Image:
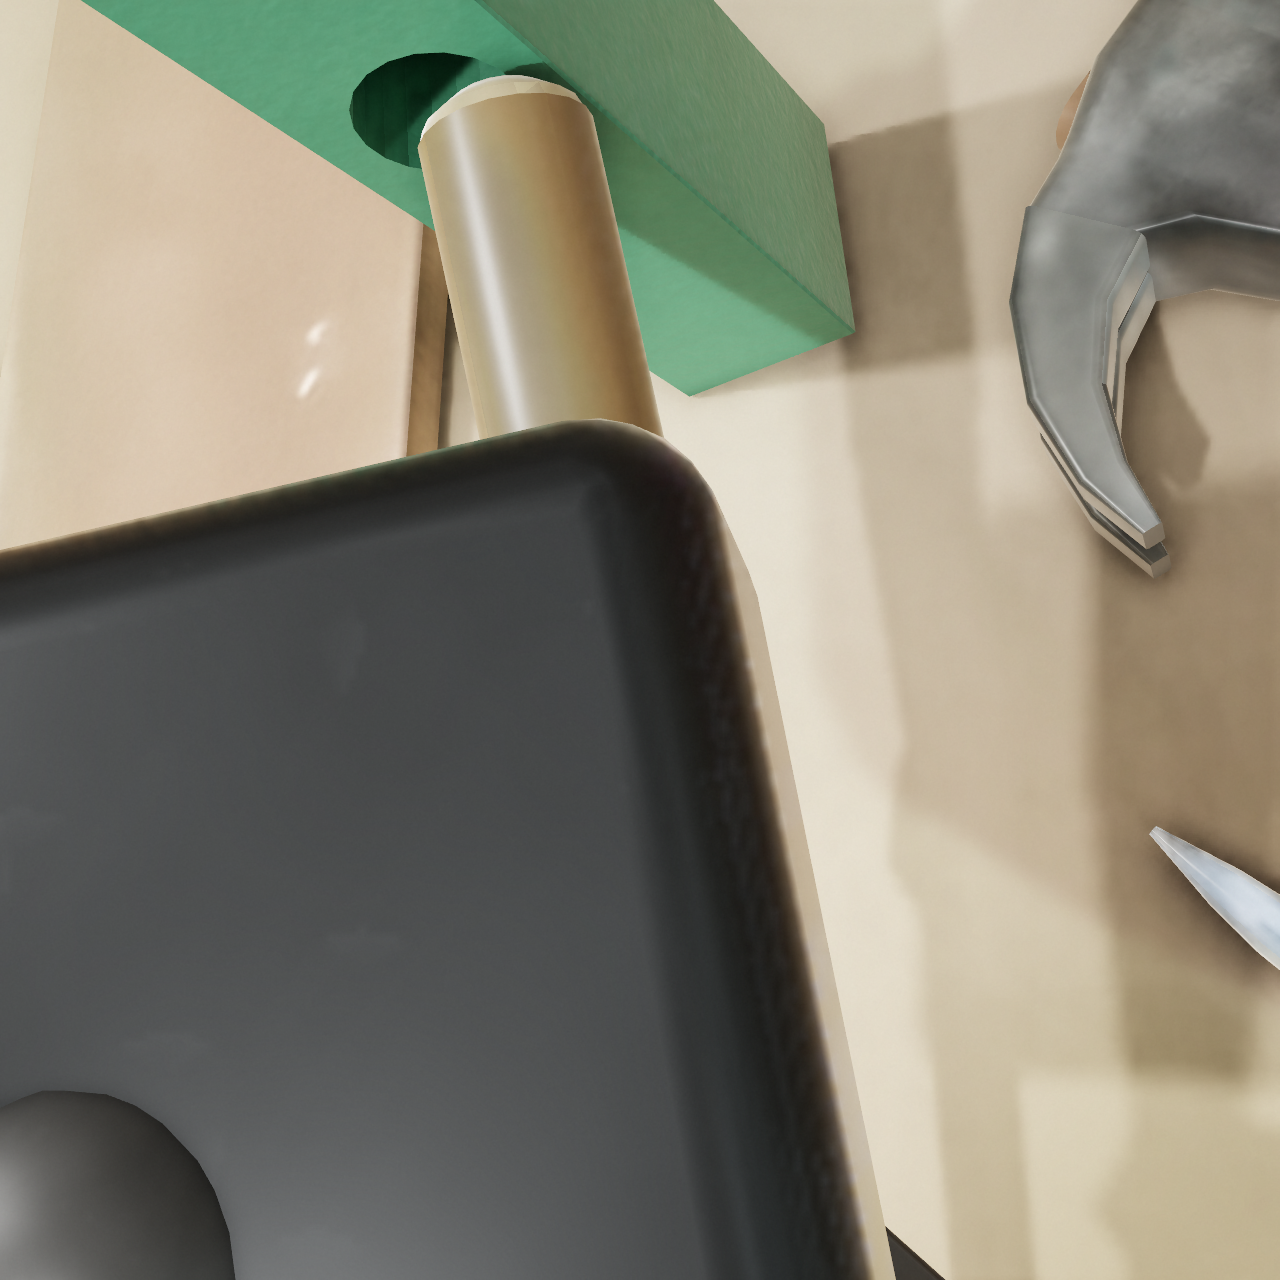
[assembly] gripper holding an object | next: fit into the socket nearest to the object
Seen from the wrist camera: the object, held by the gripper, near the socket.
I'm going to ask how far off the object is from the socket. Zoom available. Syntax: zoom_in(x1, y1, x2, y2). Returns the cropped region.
zoom_in(290, 0, 800, 510)
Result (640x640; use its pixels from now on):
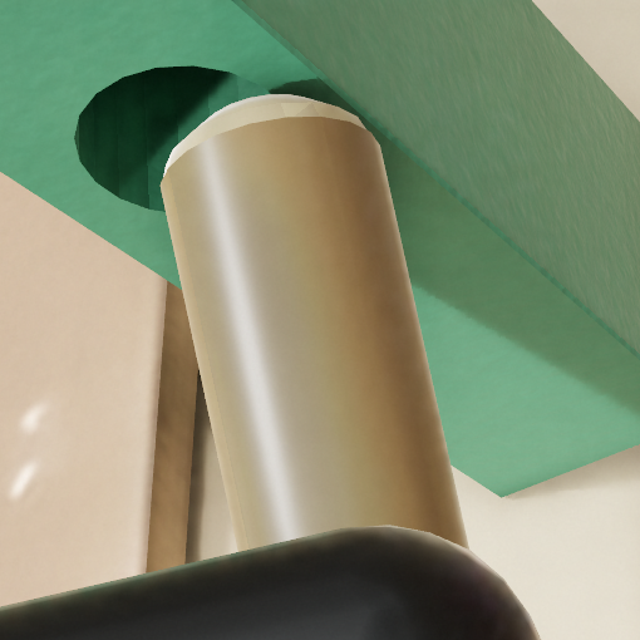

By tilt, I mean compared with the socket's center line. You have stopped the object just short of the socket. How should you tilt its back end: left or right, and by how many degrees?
Left, 8°

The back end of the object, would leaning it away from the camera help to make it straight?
No

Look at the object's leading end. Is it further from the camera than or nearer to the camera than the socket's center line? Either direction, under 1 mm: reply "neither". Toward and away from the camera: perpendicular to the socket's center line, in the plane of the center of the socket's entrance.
Nearer

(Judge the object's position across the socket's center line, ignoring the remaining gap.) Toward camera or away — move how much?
7.0 mm away from the camera.
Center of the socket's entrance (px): (187, 144)
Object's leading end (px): (260, 122)
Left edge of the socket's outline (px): (74, 146)
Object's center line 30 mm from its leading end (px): (321, 402)
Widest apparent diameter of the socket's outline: 222 px
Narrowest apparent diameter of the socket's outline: 146 px
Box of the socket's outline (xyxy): [75, 66, 297, 213]
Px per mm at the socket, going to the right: 9.5
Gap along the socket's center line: 3.0 mm
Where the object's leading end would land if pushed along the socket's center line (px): (258, 97)
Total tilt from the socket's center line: 15 deg
